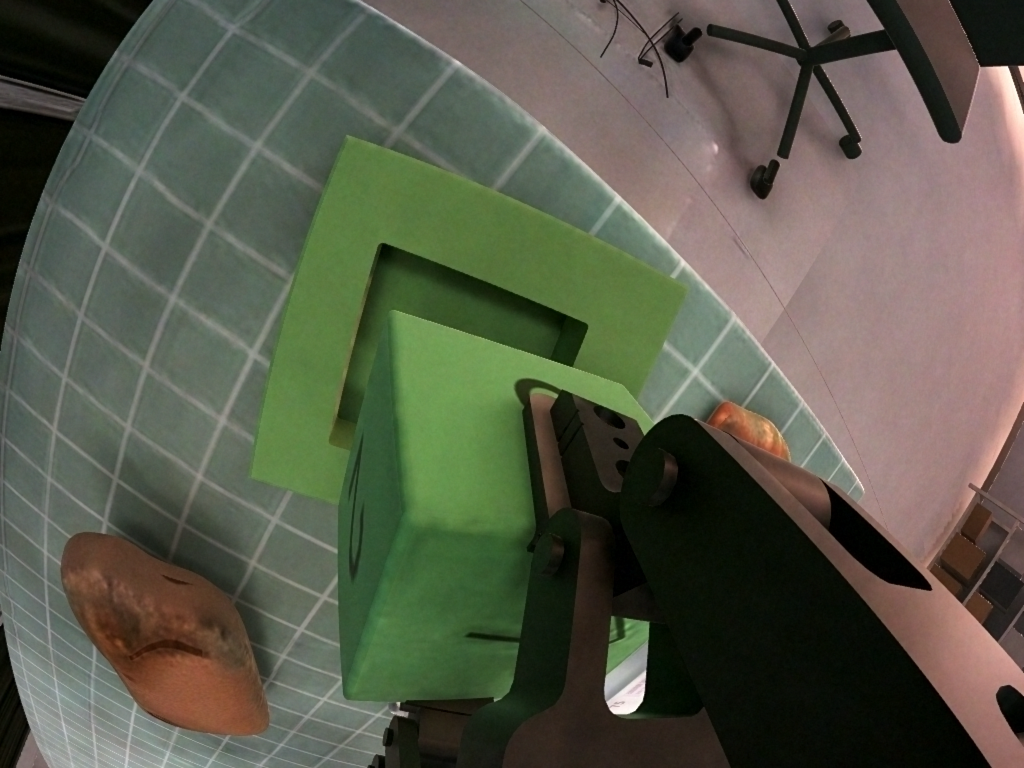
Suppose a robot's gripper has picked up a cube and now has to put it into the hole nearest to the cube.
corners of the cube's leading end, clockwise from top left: (389, 306), (631, 384), (531, 533), (325, 503)
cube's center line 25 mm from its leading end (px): (495, 509)
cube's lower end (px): (475, 447)
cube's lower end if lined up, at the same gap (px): (465, 419)
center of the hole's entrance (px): (455, 383)

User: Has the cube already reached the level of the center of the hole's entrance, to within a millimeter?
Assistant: no

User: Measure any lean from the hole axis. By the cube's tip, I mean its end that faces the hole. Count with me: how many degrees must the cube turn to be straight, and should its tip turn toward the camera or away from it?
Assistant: 12.8 degrees, away from the camera.

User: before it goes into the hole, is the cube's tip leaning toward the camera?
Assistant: yes
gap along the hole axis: 29.8 mm

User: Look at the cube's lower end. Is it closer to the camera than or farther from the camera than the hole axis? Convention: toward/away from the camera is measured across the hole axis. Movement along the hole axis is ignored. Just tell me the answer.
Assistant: farther

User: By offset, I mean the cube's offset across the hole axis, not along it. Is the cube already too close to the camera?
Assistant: No
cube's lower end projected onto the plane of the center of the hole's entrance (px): (463, 407)
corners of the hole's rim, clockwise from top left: (380, 242), (596, 326), (517, 495), (318, 440)
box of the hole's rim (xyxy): [318, 242, 596, 495]
